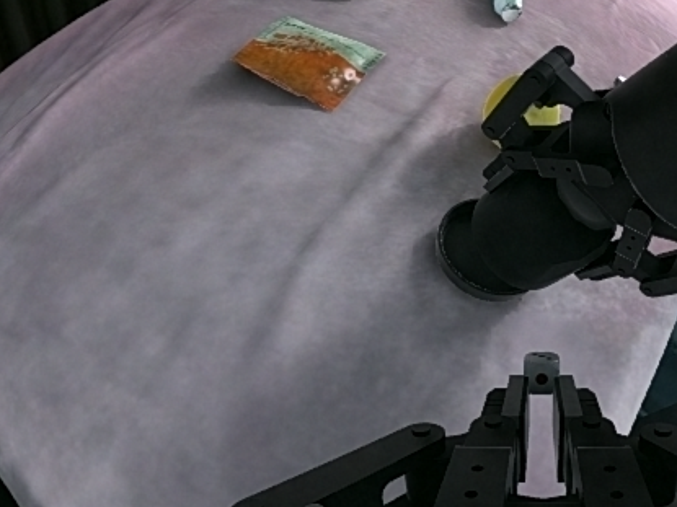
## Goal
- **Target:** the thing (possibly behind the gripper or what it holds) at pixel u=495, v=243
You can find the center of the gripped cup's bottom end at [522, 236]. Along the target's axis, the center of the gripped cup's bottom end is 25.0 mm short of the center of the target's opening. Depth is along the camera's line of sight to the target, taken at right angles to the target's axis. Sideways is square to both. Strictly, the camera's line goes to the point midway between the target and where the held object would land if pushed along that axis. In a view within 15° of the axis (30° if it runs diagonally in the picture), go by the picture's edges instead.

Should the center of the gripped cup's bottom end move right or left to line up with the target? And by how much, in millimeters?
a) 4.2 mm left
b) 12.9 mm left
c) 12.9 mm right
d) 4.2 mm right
b
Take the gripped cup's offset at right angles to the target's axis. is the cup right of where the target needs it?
yes
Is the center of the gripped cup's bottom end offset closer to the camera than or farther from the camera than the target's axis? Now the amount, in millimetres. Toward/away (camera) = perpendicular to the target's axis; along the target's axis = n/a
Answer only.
2.3 mm closer
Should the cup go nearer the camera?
No
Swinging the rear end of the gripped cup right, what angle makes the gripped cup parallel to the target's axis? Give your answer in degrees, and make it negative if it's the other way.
-14
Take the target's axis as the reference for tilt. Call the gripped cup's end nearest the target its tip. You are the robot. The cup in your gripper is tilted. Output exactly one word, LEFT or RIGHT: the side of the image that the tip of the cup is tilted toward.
LEFT
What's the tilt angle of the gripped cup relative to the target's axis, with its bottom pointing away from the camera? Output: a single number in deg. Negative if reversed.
3
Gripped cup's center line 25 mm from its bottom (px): [544, 221]
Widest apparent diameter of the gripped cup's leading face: 113 px
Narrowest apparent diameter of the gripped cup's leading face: 85 px
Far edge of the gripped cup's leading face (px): [544, 201]
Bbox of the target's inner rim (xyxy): [441, 199, 545, 291]
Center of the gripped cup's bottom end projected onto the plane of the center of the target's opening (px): [508, 255]
